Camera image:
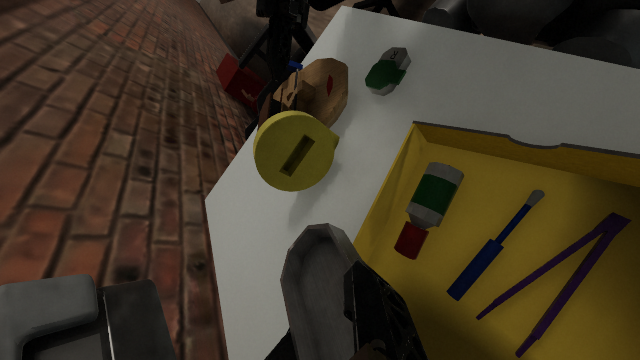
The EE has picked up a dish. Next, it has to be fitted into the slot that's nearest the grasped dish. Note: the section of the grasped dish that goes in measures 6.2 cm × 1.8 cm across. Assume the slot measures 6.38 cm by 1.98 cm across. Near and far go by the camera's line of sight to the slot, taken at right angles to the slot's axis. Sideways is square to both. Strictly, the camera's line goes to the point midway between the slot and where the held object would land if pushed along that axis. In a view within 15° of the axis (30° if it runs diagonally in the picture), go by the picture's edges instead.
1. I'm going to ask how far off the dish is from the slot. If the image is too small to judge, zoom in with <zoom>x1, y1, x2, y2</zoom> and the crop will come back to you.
<zoom>140, 60, 440, 360</zoom>
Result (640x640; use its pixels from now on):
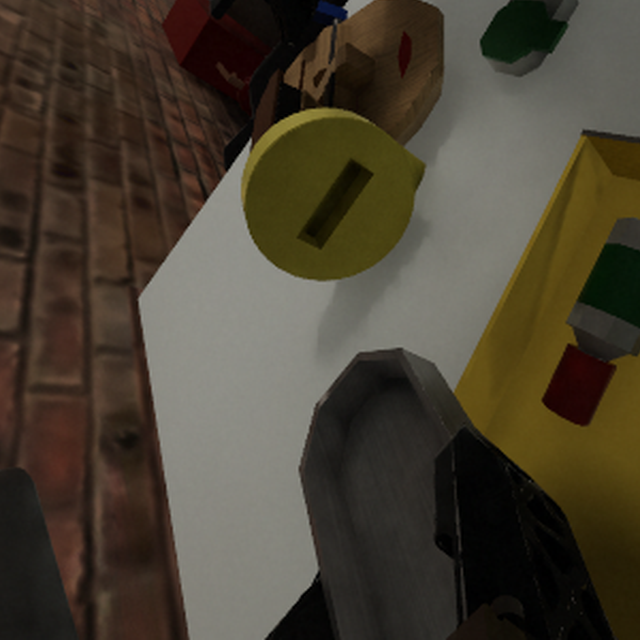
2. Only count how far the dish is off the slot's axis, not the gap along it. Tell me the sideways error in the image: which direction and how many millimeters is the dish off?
Left, 34 mm
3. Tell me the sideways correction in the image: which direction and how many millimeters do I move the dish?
Right, 34 mm
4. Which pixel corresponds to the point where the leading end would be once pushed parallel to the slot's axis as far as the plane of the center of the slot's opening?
(291, 233)
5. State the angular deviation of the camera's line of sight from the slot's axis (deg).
26°
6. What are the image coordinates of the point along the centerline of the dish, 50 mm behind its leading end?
(397, 496)
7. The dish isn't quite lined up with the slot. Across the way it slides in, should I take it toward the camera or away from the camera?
toward
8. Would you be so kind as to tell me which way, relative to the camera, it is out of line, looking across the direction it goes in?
Away from the camera
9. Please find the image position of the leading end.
(353, 385)
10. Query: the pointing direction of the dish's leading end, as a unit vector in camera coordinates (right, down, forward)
[-0.32, -0.46, 0.83]
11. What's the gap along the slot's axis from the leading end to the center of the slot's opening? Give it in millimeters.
Hard to tell from this far: about 140 to 172 mm. A closer look would help.
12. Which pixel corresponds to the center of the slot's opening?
(335, 205)
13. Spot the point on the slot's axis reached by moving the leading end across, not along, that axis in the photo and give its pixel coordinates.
(425, 338)
